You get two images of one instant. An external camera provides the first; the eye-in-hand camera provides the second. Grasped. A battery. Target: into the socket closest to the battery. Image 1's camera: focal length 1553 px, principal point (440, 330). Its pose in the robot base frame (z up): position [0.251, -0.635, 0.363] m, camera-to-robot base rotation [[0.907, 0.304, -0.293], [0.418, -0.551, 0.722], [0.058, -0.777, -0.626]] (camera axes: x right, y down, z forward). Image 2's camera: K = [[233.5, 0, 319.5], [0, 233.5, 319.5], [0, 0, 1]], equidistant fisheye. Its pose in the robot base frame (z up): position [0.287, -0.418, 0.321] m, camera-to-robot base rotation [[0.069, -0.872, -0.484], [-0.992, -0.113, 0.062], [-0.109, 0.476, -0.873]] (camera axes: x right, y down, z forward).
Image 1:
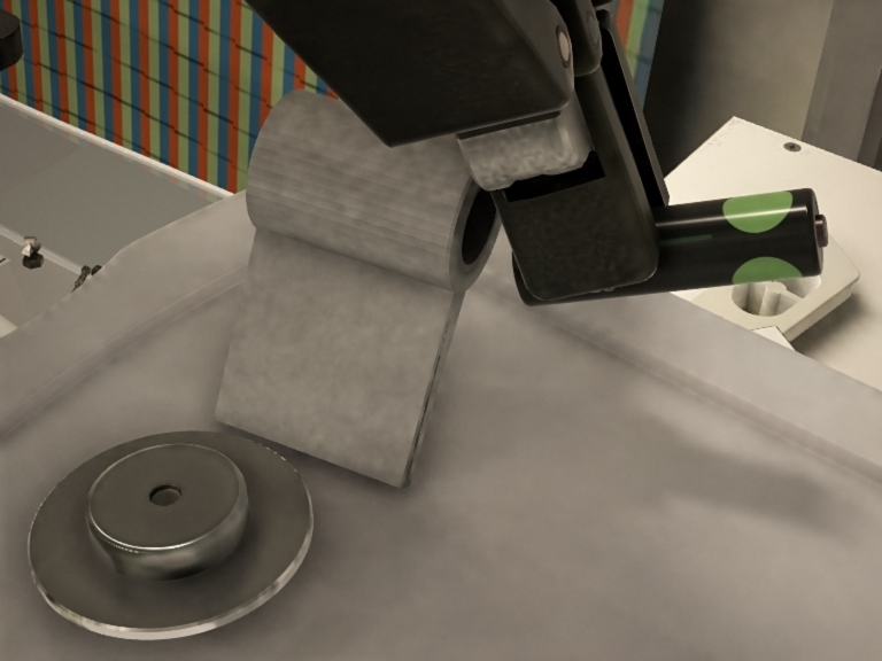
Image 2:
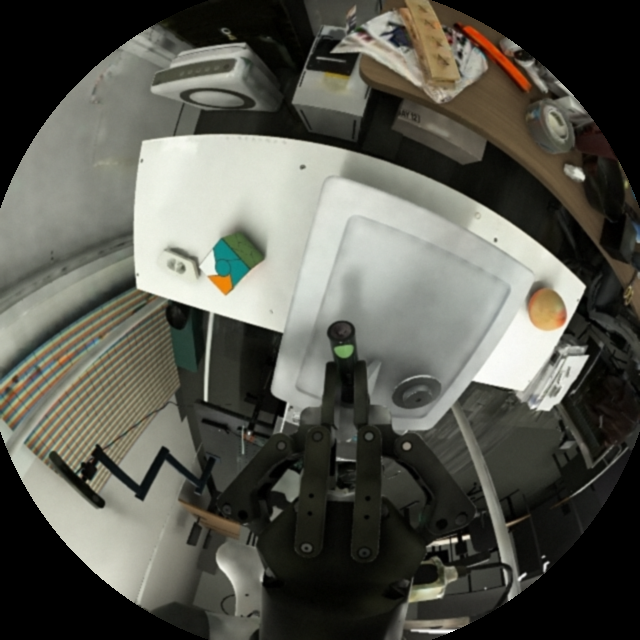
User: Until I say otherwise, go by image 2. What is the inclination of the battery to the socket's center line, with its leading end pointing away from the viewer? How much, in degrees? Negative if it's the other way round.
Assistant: 21
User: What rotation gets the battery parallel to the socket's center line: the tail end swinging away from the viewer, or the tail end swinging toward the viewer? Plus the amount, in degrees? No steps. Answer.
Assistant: away, 21°
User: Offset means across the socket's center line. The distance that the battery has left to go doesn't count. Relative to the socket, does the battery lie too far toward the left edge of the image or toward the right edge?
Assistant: It lies too far toward the left edge.
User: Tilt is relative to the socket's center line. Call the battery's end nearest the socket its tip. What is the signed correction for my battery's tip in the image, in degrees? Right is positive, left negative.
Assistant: -10°
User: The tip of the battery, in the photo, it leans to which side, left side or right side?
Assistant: right
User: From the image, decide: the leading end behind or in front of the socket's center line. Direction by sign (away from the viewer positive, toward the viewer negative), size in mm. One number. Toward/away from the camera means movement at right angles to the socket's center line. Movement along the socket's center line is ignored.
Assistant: 7.0
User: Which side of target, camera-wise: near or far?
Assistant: Far.
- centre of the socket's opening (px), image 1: (480, 221)
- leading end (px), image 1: (521, 266)
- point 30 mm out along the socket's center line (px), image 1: (649, 273)
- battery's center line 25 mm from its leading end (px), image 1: (667, 249)
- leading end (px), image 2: (349, 377)
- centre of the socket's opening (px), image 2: (349, 393)
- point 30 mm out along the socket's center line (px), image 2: (357, 358)
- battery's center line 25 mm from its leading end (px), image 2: (345, 357)
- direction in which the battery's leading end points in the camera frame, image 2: [0.19, 0.67, 0.72]
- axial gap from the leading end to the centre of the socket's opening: 7.7 mm
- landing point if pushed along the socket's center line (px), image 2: (347, 386)
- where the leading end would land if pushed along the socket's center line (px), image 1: (480, 252)
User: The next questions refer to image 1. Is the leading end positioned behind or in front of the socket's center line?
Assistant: behind
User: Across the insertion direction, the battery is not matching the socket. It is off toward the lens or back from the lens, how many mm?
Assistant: Back from the lens, 5.3 mm.
